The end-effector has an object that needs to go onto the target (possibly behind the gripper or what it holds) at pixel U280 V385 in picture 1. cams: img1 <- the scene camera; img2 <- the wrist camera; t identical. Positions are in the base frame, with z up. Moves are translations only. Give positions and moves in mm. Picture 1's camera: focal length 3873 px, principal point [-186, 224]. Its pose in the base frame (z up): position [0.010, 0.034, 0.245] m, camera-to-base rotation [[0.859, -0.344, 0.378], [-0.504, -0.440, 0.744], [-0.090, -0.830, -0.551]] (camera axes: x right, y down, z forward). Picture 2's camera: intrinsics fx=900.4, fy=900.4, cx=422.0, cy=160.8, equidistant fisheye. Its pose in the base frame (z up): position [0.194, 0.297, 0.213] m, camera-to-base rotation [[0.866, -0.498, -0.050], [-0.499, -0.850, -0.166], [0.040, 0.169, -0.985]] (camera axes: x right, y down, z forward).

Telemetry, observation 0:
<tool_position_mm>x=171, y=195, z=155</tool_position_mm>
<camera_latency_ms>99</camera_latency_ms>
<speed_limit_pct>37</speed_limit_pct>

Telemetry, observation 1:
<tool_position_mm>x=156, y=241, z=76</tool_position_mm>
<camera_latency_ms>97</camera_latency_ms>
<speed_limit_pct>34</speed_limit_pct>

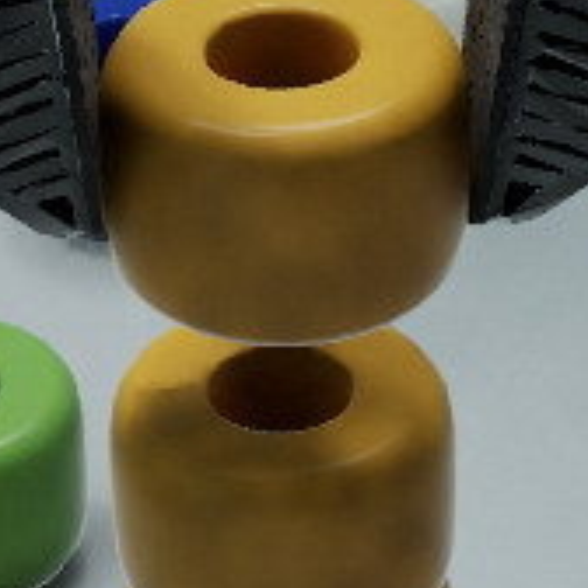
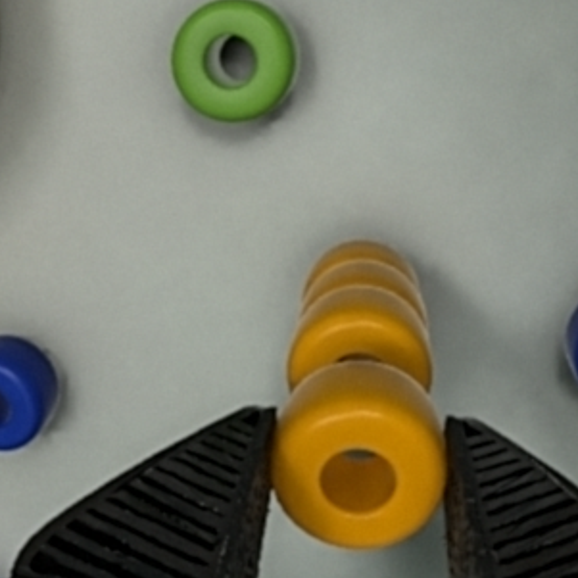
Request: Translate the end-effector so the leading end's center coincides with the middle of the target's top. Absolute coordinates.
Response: x=157, y=243, z=62
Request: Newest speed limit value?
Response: 34%
